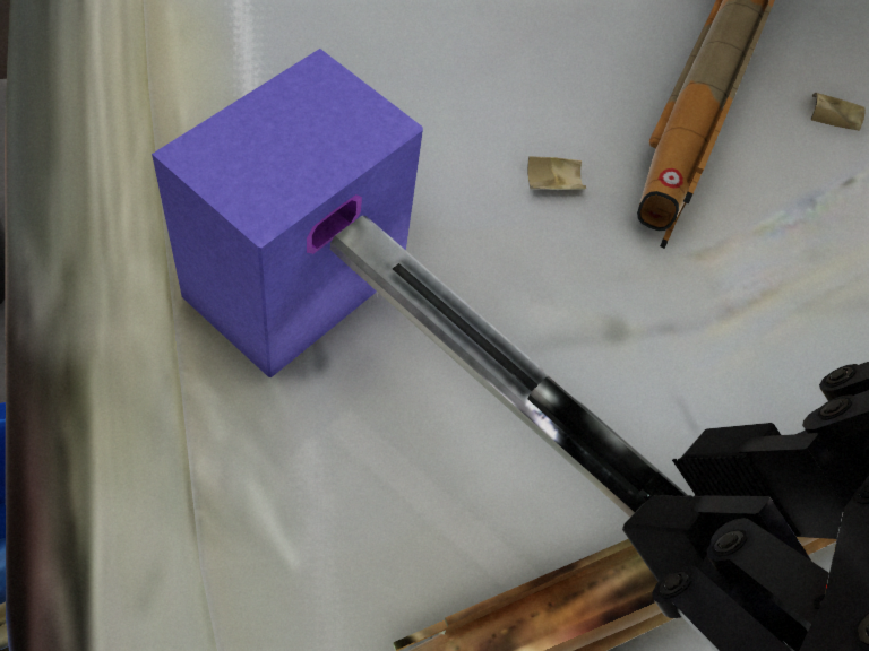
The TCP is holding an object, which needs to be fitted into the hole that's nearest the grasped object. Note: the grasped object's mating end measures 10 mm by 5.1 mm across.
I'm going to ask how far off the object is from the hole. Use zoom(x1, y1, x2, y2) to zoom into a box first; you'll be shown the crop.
zoom(270, 80, 510, 320)
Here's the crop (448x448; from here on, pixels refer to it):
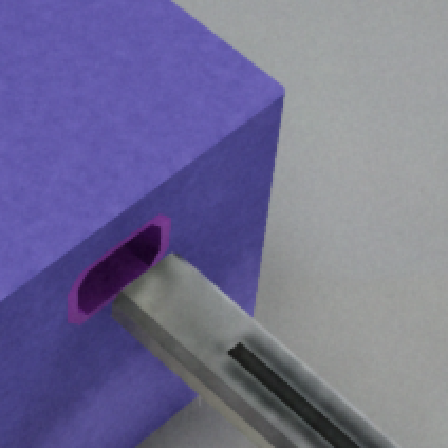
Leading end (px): [144, 284]
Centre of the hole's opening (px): [119, 269]
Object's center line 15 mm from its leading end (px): [243, 371]
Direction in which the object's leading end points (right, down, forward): [-0.73, -0.64, 0.25]
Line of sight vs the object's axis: 68.1°
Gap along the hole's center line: 4.4 mm
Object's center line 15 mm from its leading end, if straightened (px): [244, 367]
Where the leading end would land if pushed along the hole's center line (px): [116, 260]
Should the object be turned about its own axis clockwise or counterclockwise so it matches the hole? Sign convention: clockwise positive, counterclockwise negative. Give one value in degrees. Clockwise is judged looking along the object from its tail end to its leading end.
-0.2
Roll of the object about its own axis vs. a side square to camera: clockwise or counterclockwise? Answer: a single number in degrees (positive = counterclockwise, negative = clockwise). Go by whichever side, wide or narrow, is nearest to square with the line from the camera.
-28.6
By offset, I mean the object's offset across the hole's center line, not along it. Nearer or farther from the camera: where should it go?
farther
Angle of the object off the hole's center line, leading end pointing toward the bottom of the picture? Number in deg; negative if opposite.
-1.4
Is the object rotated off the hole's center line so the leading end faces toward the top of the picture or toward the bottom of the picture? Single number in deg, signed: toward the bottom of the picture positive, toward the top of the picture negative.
-1.4
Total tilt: 2.7°
